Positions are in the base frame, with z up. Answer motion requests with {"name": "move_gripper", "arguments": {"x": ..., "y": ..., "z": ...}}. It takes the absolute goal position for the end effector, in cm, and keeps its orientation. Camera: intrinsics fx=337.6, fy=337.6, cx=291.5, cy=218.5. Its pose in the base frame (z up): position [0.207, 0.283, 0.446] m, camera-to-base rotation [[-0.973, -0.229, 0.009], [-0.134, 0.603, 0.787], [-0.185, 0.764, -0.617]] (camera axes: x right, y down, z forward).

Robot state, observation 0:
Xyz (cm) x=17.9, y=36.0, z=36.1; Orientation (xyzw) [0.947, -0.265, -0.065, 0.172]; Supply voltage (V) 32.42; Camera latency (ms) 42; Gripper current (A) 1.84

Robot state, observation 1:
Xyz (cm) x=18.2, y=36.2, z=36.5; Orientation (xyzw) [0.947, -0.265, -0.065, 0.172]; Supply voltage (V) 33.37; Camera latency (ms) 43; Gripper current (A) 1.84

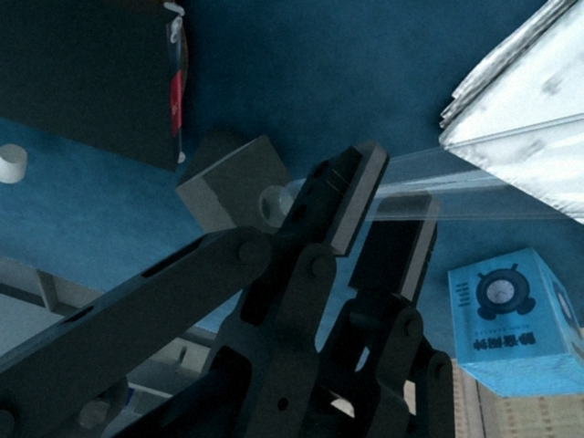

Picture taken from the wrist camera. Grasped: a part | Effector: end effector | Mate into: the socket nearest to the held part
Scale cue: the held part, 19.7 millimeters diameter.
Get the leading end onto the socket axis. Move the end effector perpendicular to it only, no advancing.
{"name": "move_gripper", "arguments": {"x": 18.0, "y": 36.3, "z": 36.3}}
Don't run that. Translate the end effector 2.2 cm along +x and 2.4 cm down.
{"name": "move_gripper", "arguments": {"x": 20.4, "y": 36.2, "z": 34.1}}
